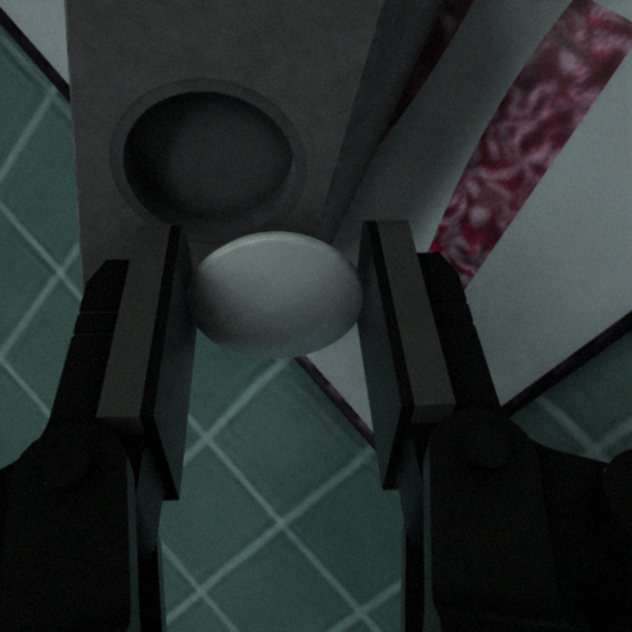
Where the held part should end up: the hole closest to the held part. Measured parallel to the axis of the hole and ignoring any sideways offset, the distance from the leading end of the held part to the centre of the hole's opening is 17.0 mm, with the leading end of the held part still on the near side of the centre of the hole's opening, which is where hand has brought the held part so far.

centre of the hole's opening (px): (210, 170)
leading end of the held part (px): (275, 272)
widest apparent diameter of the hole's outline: 173 px
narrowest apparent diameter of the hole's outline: 143 px
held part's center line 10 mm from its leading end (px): (277, 315)
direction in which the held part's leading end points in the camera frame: [-0.06, -0.75, 0.66]
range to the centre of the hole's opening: 11.7 cm
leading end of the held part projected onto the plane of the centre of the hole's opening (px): (273, 211)
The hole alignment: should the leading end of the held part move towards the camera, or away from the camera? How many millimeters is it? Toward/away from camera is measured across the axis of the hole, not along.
towards, 9 mm
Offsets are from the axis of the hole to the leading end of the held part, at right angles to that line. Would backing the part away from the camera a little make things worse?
Yes
